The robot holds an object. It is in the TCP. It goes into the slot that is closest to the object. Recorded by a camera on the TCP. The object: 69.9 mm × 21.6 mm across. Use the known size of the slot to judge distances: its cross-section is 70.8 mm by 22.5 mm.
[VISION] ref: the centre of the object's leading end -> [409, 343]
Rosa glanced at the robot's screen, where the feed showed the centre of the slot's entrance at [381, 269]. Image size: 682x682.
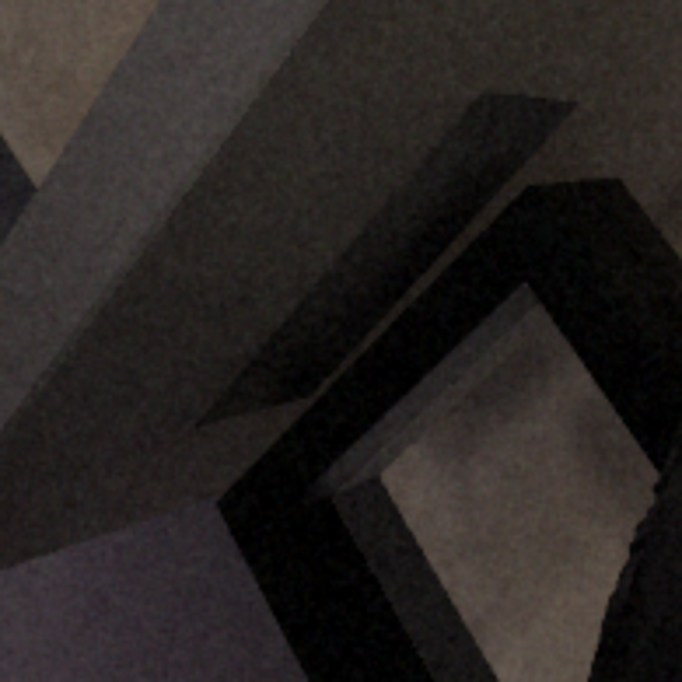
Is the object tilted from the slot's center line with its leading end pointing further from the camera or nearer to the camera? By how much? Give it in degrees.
Nearer, 3°
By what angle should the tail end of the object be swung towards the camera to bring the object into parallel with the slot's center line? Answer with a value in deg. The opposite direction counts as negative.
3
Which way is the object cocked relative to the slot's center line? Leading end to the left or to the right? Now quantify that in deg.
0°
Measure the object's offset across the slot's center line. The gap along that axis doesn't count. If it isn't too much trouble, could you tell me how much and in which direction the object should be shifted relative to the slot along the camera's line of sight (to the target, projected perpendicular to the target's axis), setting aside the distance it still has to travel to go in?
2.7 mm away from the camera
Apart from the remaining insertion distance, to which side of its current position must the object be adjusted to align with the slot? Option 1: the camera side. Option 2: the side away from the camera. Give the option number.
2
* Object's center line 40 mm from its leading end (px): [578, 612]
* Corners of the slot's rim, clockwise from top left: [481, 91], [581, 102], [309, 397], [192, 428]
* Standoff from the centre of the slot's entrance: 0.0123 m
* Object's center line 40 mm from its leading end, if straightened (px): [577, 612]
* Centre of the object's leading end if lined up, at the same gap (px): [425, 339]
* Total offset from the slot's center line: 0.0034 m
